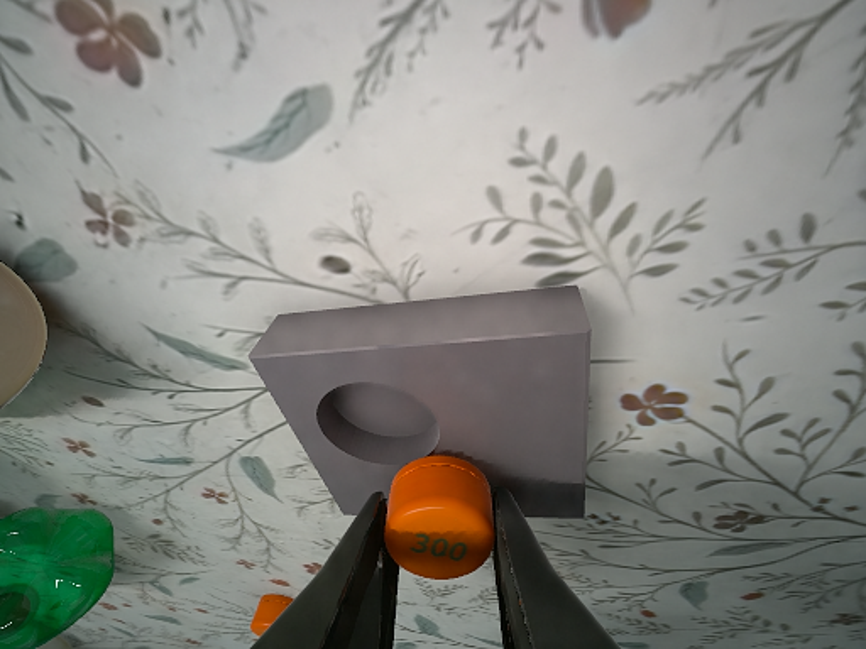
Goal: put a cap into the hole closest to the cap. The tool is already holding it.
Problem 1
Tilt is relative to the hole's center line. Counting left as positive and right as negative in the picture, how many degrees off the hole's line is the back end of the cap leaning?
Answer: -2.6°
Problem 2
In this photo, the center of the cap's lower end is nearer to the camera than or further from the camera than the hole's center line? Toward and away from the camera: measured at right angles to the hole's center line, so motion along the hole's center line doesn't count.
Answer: Further
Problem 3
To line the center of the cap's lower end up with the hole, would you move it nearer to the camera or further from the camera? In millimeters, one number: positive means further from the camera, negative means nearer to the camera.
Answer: -18
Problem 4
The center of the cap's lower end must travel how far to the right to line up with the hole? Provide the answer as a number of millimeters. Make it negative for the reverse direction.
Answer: -22
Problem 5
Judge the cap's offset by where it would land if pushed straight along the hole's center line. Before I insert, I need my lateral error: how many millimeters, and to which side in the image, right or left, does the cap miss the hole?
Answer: 22 mm, right
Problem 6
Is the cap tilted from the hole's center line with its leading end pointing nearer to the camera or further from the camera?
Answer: Further
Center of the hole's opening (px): (377, 427)
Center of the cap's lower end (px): (440, 494)
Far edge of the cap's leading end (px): (432, 529)
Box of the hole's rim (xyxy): [316, 382, 439, 464]
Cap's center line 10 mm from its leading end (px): (439, 521)
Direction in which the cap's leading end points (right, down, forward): [0.03, -0.39, 0.92]
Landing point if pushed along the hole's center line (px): (442, 475)
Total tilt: 14.4°
